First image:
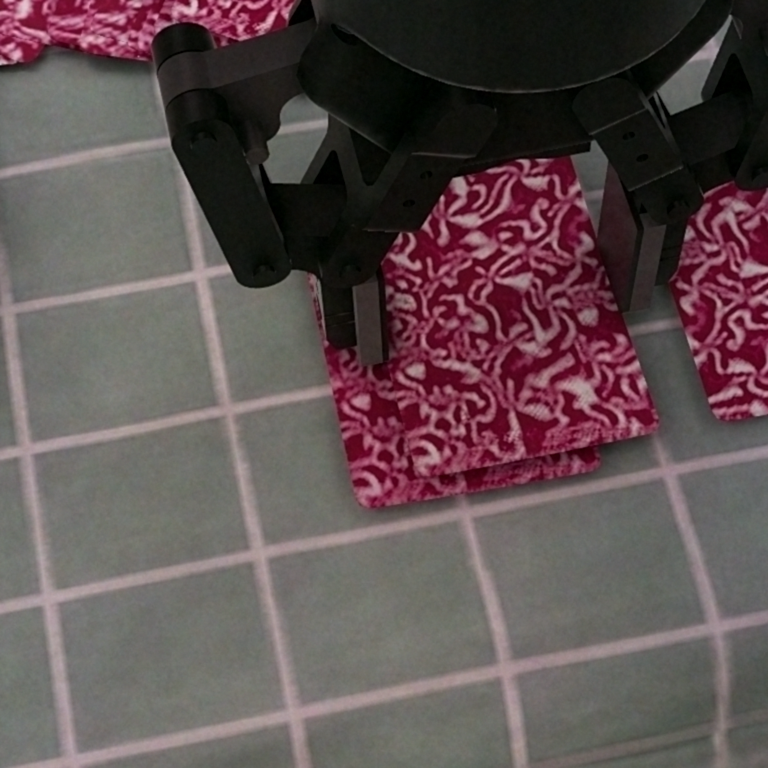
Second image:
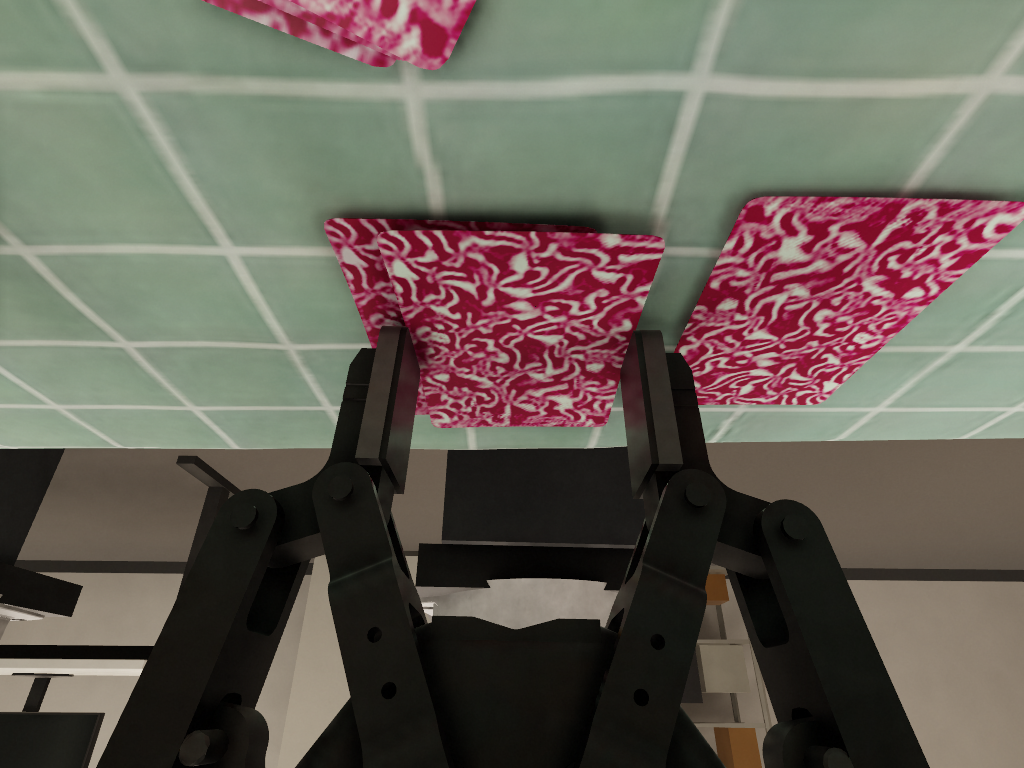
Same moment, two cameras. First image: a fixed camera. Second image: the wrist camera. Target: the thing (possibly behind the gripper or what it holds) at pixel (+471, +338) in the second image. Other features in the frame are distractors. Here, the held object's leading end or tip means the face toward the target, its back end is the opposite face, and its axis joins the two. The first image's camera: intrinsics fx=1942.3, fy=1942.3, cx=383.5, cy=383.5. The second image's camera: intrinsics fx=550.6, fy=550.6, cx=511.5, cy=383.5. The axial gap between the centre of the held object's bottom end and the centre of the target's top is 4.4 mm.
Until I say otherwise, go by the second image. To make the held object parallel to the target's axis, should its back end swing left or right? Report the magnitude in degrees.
right, 1°
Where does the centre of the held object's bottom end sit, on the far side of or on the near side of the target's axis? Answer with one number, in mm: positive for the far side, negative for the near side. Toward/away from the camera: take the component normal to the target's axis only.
-3
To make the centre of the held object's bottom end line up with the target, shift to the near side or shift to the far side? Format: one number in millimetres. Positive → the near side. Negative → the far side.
-3
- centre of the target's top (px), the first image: x=441, y=331
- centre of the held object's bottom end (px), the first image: x=493, y=301
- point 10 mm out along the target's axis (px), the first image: x=443, y=309
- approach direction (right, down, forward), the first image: [0.00, 0.49, 0.87]
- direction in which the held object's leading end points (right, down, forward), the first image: [0.01, 0.49, 0.87]
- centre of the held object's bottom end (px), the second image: x=520, y=346
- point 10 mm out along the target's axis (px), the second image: x=470, y=370
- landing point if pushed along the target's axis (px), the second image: x=520, y=332
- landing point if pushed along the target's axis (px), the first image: x=492, y=311
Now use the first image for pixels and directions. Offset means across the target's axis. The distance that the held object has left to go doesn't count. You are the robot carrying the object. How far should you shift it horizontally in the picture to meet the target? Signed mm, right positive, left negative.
-12 mm
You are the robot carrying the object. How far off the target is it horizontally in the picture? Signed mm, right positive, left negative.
+12 mm
